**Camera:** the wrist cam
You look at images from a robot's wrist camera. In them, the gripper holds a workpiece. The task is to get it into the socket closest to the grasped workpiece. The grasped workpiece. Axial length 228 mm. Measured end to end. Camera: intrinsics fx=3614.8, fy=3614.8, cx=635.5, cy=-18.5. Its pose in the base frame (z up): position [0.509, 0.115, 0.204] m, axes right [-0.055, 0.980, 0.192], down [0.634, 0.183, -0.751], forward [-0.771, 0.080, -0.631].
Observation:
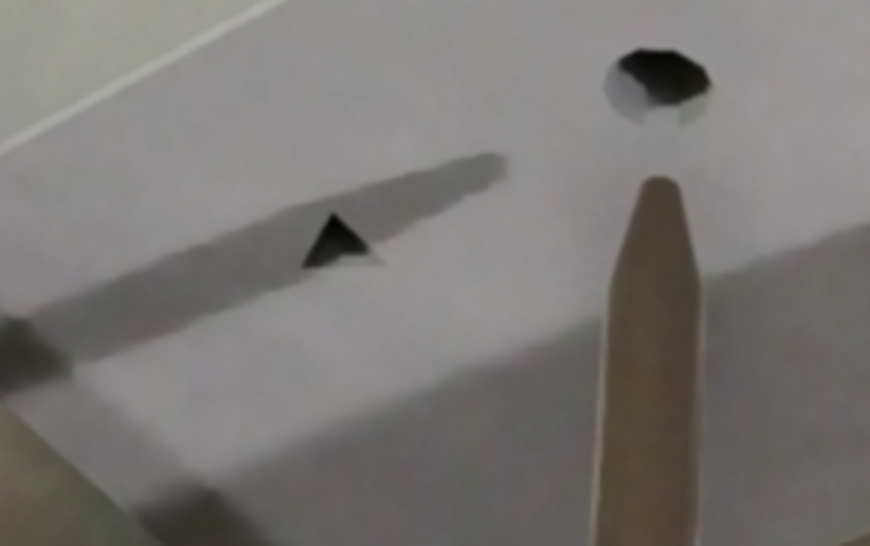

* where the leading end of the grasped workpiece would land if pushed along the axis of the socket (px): (667, 87)
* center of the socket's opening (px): (658, 89)
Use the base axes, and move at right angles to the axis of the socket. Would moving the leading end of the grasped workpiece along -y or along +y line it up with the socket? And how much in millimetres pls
0 mm
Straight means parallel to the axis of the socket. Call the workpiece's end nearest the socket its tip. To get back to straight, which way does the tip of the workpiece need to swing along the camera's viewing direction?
Toward the camera
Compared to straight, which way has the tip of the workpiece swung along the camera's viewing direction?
Away from the camera
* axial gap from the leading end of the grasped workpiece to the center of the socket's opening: 9 mm
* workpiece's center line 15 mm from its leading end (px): (652, 369)
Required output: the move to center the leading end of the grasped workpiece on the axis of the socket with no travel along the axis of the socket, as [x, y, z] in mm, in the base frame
[0.0, -0.5, -0.2]
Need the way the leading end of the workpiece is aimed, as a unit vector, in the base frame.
[-1.00, -0.01, -0.07]
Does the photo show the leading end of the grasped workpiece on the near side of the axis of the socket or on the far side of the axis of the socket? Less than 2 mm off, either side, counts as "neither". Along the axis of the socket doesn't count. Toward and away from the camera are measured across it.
neither
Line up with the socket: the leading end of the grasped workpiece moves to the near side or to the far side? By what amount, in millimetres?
0 mm
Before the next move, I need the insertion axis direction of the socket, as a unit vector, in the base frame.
[-1.00, 0.00, 0.00]
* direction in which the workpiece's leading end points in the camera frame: [0.03, -0.58, 0.82]
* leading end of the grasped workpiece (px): (659, 192)
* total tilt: 4 degrees
